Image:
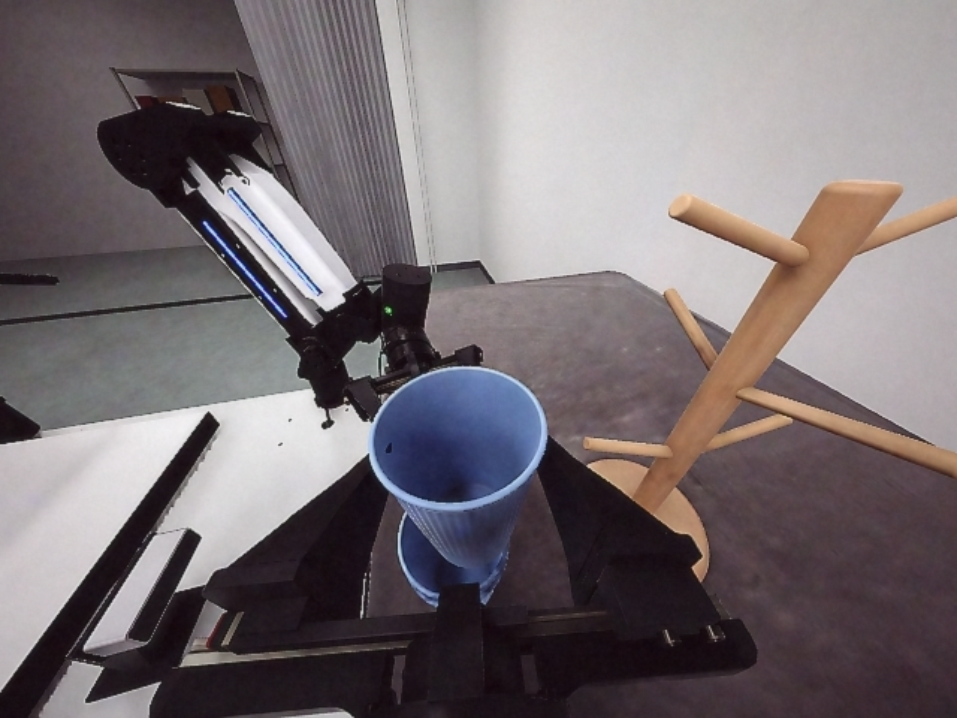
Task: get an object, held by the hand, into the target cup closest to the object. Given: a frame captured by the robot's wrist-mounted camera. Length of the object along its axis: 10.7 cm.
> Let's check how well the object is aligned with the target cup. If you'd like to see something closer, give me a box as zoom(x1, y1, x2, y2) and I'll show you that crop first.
zoom(280, 350, 610, 680)
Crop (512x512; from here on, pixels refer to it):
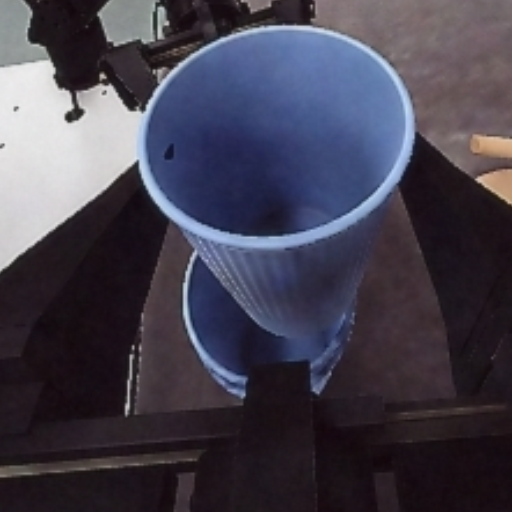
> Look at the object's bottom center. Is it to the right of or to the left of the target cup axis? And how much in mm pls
right, 13.0 mm
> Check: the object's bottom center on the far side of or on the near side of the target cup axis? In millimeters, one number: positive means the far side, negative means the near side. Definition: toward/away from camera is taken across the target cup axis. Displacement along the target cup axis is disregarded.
-4.2
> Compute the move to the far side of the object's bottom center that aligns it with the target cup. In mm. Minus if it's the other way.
4.2
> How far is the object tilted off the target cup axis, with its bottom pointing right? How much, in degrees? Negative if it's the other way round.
1
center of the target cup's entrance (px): (270, 275)
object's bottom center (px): (297, 265)
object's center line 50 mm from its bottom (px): (289, 206)
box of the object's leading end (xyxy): [236, 206, 359, 338]
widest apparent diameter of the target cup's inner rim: 182 px
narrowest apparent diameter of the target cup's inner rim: 160 px
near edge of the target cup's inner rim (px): (282, 376)
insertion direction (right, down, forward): [0.03, 0.80, 0.60]
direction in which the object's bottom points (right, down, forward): [0.05, 0.80, 0.60]
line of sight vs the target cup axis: 22 deg
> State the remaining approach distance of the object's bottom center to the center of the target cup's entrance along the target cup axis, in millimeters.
Can't tell exactly from this far: probably 11 to 36 mm. A closer look would settle it.
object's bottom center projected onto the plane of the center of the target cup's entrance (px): (299, 278)
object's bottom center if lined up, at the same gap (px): (268, 262)
